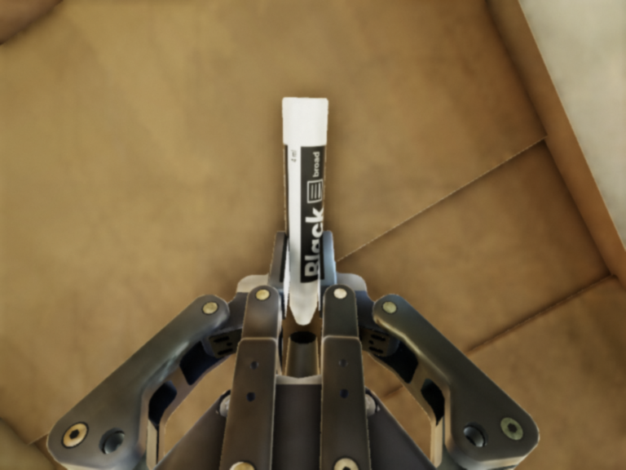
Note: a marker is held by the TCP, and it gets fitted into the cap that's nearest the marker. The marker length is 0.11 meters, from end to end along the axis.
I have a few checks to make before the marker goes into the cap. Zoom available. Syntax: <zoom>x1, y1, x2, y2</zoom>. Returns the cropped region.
<zoom>220, 230, 390, 400</zoom>
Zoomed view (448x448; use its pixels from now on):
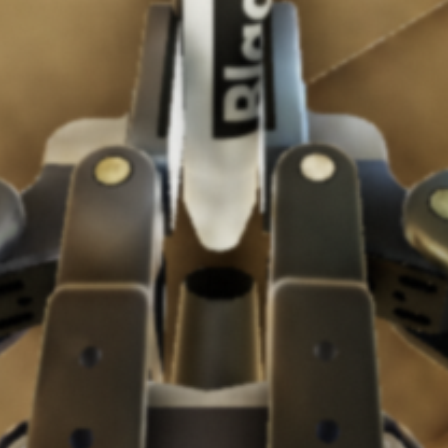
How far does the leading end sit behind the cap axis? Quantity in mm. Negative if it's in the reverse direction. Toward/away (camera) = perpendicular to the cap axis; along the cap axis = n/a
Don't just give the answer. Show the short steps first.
Leading end at (219, 237), cap at (219, 283)
Gap along the axis ≈ 11.0 mm
Pushed straight in, it lands at (218, 288)
Its miss has a component of 4.9 px toward the viewer
Scale that way ≈ 2.32 px/mm
Offset = 4.9 / 2.32 = 2.1 mm
Final answer: -2.1
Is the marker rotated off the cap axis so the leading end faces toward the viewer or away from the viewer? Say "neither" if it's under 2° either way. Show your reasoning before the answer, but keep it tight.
If it were straight, the marker would be seen about 66° from end-on
It's seen about 52° from end-on
Its rear end leans 66 - 52 = 14° toward the viewer, so its leading end points away from the viewer
Final answer: away
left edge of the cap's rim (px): (183, 282)
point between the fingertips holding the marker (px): (221, 43)
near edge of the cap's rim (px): (218, 301)
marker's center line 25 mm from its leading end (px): (220, 131)
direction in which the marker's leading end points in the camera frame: [-0.02, 0.92, 0.40]
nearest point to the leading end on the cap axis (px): (220, 233)
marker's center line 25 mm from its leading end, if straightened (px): (222, 118)
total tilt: 14°
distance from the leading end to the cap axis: 2.1 mm
